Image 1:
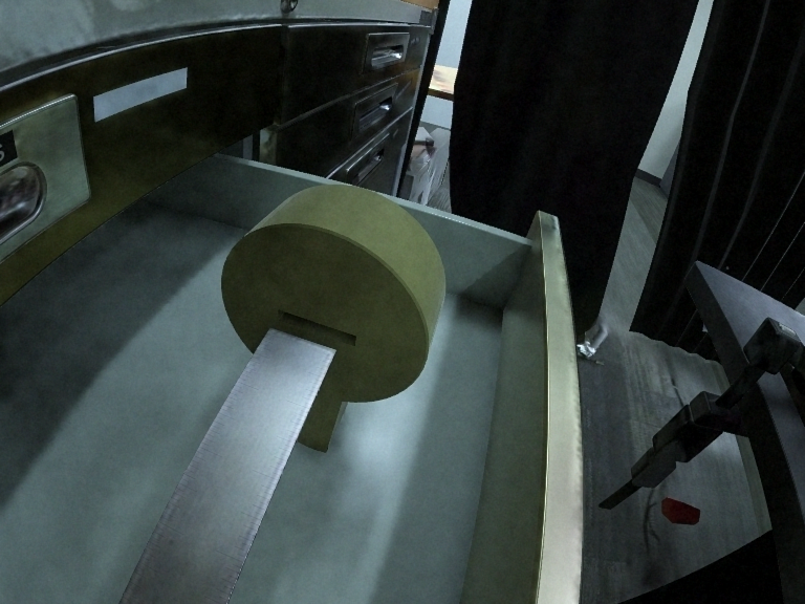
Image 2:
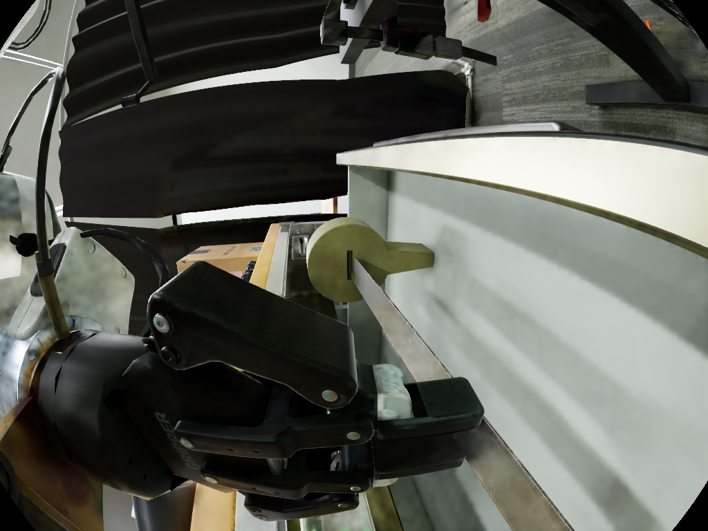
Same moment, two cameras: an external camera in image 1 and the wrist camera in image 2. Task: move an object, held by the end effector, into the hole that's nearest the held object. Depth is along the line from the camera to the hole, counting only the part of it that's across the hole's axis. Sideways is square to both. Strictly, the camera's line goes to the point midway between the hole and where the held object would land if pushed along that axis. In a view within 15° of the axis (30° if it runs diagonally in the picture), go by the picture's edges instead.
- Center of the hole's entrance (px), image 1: [315, 327]
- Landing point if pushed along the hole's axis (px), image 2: [354, 268]
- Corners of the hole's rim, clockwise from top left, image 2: [347, 250], [352, 250], [352, 279], [347, 280]
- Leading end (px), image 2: [354, 269]

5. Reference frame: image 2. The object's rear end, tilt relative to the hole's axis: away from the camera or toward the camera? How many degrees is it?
Toward, 1°

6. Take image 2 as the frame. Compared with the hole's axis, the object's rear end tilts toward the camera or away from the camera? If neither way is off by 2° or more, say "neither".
neither

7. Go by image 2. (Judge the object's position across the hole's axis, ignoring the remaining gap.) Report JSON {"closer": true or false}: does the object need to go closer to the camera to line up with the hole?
{"closer": true}

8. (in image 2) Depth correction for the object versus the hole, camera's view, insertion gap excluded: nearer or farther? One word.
nearer

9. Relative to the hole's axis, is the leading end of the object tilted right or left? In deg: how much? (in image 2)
Left, 3°

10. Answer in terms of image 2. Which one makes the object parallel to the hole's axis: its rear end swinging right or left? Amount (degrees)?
Left, 3°
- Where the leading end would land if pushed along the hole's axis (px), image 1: [306, 333]
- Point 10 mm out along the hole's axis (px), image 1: [303, 347]
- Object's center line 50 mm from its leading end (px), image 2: [369, 291]
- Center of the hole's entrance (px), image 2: [349, 265]
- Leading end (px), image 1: [302, 339]
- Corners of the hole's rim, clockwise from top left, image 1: [278, 309], [356, 336], [354, 346], [278, 320]

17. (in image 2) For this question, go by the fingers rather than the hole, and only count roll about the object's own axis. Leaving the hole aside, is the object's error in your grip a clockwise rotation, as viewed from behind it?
Yes

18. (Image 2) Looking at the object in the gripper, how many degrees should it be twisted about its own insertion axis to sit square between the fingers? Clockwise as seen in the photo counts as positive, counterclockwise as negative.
-2°
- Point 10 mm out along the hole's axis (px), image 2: [351, 269]
